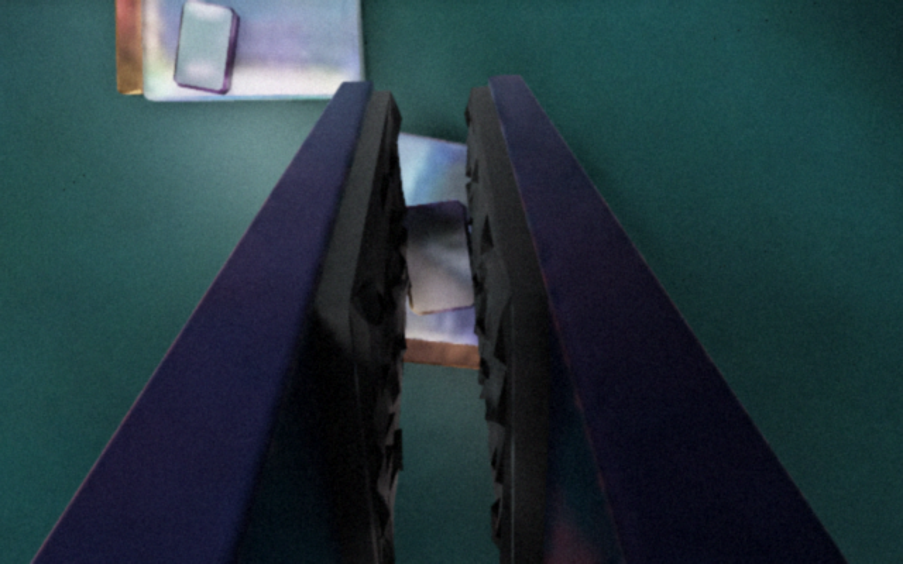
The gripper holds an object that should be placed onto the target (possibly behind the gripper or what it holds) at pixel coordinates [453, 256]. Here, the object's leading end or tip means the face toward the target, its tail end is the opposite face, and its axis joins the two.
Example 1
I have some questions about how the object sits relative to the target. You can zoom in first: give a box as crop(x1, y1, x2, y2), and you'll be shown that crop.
crop(210, 0, 710, 500)
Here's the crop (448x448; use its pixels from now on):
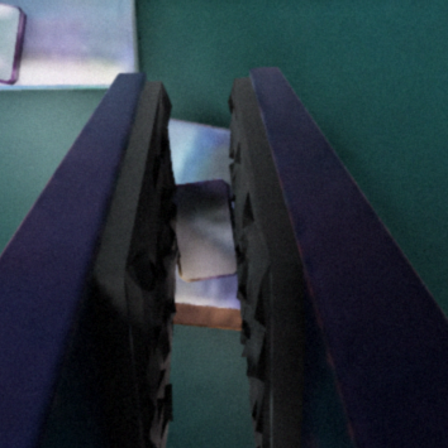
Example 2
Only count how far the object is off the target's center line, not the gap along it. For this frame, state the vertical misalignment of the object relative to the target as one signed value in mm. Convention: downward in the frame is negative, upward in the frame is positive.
+3.0 mm
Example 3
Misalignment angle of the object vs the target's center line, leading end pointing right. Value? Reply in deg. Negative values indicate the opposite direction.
0
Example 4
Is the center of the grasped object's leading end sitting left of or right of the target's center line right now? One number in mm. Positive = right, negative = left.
-2.2
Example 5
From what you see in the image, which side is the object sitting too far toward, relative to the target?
The left
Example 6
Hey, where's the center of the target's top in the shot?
(218, 229)
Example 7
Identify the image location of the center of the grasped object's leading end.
(204, 229)
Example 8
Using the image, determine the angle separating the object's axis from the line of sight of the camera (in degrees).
6
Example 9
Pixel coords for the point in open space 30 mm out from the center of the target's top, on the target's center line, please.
(219, 248)
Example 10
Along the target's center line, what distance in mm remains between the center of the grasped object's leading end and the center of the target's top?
Unclear when looking along the axis: about 25 to 39 mm. A side view would help.
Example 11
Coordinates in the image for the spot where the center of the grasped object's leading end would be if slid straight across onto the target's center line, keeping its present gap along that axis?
(219, 250)
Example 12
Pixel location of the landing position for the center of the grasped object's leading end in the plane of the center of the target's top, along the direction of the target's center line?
(206, 213)
